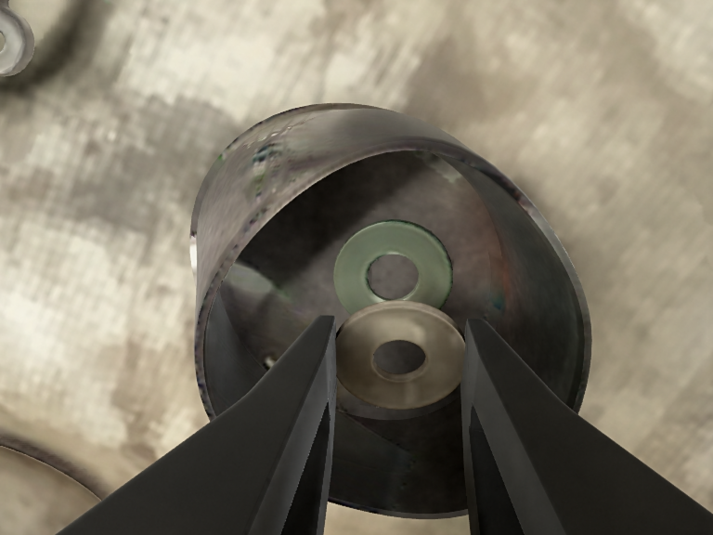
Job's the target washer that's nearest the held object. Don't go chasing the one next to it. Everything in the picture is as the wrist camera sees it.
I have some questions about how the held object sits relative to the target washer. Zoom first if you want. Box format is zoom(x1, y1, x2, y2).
zoom(230, 150, 590, 510)
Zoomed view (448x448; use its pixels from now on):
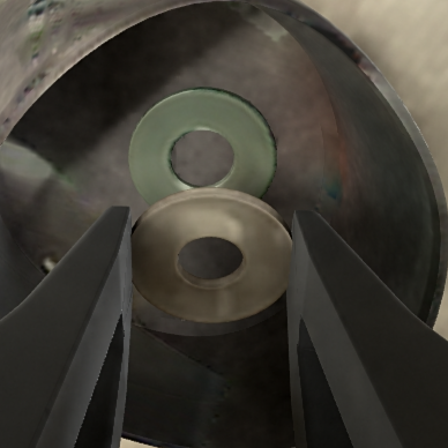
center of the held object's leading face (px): (210, 253)
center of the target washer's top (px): (202, 160)
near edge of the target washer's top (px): (198, 88)
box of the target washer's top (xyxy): [128, 88, 277, 226]
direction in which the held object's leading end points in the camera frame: [0.05, -0.56, 0.83]
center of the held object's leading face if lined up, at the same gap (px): (207, 252)
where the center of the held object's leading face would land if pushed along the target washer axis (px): (205, 160)

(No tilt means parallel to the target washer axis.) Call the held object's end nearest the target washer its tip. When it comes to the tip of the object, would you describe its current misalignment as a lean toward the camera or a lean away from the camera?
Toward

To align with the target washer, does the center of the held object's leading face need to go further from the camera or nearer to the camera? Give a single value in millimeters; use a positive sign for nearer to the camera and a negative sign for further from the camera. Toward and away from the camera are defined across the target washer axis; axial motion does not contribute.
0.2
